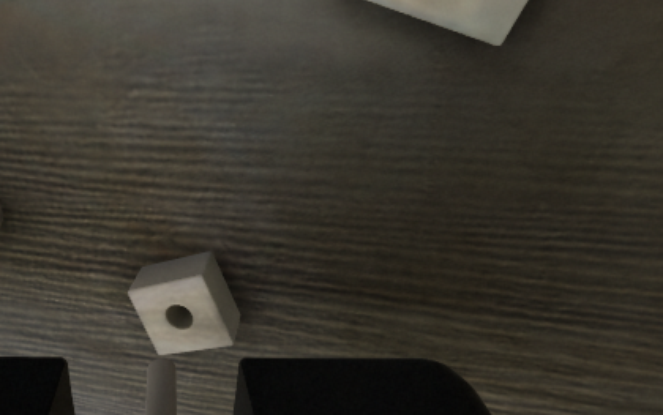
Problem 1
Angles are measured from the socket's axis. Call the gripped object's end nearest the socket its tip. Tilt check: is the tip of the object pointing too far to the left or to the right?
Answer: left
